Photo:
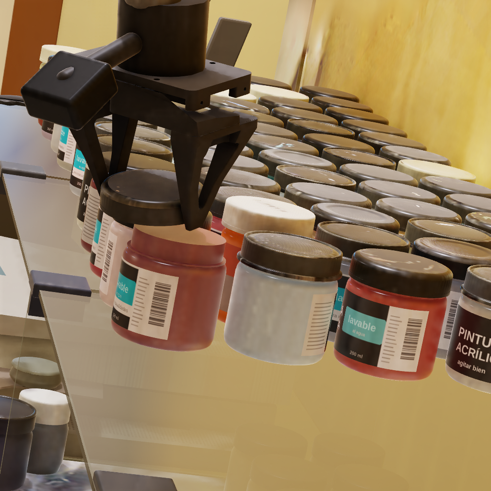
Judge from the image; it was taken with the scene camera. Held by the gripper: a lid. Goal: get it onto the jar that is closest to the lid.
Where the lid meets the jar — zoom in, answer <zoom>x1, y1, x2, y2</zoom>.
<zoom>40, 50, 340, 350</zoom>
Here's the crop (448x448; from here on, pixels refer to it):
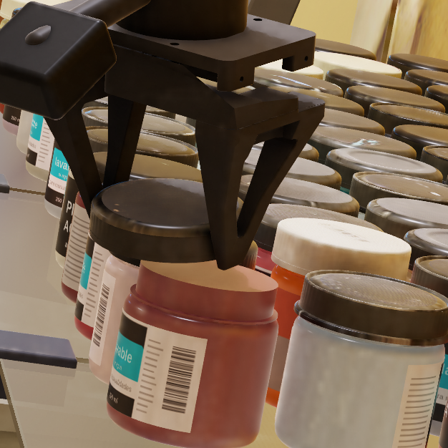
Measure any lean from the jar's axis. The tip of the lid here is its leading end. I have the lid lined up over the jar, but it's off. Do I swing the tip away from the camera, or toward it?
Toward the camera.
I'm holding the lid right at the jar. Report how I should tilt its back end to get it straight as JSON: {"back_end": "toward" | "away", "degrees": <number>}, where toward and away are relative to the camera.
{"back_end": "away", "degrees": 10}
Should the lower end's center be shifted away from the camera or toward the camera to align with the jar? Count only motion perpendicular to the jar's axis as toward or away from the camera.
Toward
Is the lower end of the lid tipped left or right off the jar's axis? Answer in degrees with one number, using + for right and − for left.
6
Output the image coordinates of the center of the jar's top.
(209, 272)
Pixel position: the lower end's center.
(168, 234)
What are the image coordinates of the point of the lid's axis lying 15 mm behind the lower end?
(170, 202)
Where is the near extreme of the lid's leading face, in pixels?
(164, 262)
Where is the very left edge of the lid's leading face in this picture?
(89, 228)
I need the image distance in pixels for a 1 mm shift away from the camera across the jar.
0.5
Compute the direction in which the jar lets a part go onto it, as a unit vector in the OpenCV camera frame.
[-0.18, 0.96, 0.20]
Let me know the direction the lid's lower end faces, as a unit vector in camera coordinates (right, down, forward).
[-0.07, 0.93, 0.36]
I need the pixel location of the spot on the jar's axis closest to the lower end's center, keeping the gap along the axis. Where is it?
(214, 244)
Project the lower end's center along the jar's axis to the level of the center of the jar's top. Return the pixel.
(163, 262)
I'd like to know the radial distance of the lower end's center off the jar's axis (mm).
21.1 mm
